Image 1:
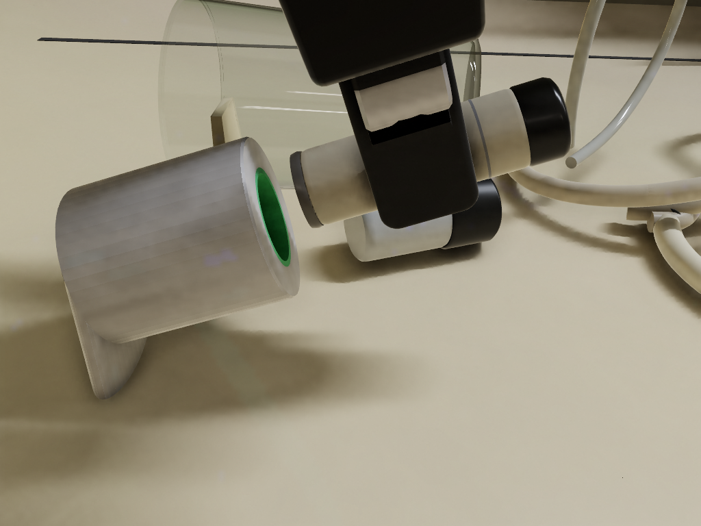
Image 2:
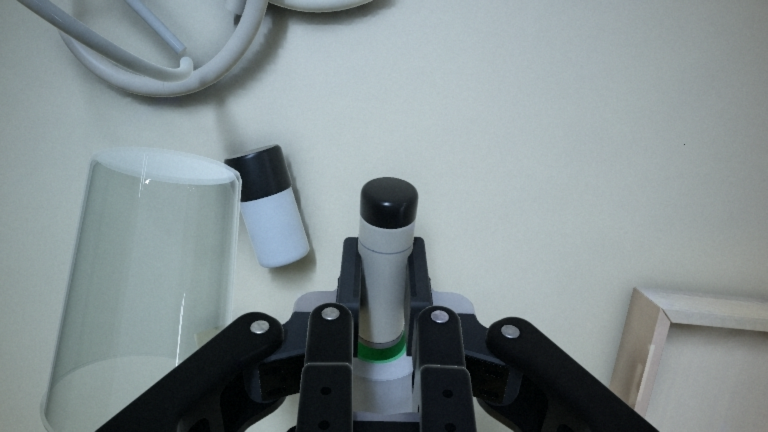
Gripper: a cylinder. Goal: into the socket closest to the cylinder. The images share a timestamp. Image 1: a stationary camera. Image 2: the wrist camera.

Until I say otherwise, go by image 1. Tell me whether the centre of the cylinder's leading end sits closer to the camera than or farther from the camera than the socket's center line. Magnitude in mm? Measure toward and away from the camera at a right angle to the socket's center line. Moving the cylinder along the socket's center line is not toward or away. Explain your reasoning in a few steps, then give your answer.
Image 1: leading end at (302, 191), socket at (273, 217)
Image 2: leading end at (378, 331), socket at (377, 339)
Let g be the gap along the axis, d the offset away from image 1's camera, and s the offset downward in image 1
s ≈ -4.0 mm
In image 1 it looks 7.9 mm out along the axis: 0.98 g + 0.21 d = 7.9
In image 2 it looks 0.2 mm across the axis (right is positive): -0.91 d + 0.42 s = 0.2
Solving: g = 8.5 mm, d = -2.1 mm
Answer: Closer, 2.1 mm
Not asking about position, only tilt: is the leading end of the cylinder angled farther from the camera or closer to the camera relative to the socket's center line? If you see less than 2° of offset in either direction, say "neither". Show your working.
If it were straight, the cylinder would be seen about 81° from end-on
It's seen about 80° from end-on
Its tail end leans 81 - 80 = 1° closer to the camera, so its leading end points farther from the camera
Answer: neither
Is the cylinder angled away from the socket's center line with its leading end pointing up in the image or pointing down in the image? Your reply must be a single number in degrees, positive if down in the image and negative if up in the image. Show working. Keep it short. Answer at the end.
Leading end at (302, 191)
50 mm back along its center line: (514, 129)
If it were straight, that would be at (514, 131)
The difference has a component of 2.1 px up in the image
At about 4.52 px/mm, that's 2.1 / 4.52 = 0.5 mm
Its tail end leans asin(0.5 / 50) = 1° that way, so its leading end points down in the image
Answer: 1
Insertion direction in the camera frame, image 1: [-0.96, 0.26, 0.12]
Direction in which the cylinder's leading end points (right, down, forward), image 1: [-0.96, 0.26, 0.13]
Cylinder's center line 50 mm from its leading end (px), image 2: (387, 216)
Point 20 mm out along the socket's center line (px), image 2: (379, 299)
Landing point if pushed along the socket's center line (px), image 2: (377, 348)
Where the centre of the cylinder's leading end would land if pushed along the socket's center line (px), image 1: (267, 201)
